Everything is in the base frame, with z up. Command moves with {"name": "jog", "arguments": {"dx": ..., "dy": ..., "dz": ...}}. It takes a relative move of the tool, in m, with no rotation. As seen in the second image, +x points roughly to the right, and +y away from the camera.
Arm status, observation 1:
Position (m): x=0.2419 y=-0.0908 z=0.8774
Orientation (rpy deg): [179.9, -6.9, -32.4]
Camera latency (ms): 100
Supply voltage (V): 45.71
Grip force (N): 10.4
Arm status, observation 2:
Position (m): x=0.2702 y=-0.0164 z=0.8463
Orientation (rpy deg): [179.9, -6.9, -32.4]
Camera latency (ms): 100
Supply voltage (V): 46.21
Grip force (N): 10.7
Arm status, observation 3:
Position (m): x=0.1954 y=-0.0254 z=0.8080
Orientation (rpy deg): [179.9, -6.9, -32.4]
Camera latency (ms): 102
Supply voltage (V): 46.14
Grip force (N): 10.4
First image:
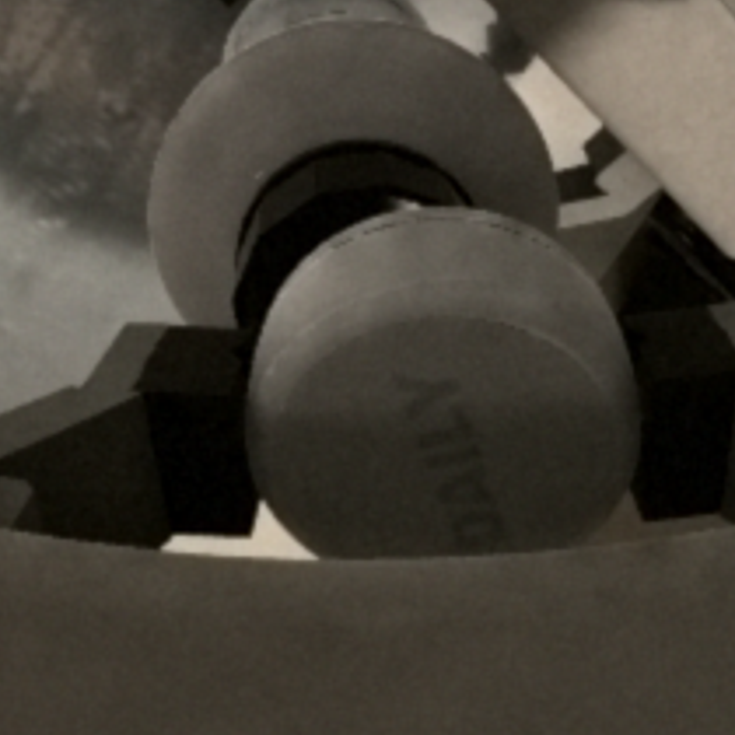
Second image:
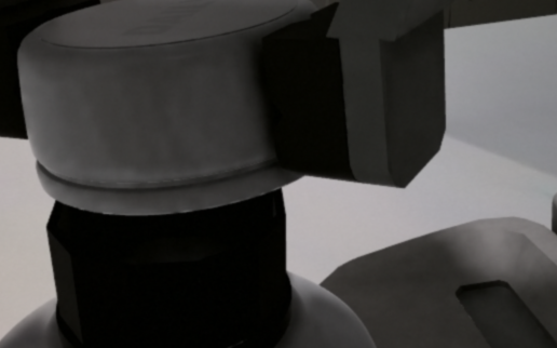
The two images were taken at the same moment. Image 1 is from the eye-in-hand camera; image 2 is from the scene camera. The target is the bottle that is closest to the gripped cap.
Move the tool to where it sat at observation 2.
{"name": "jog", "arguments": {"dx": 0.0748, "dy": 0.0090, "dz": 0.0383}}

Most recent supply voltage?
46.14 V
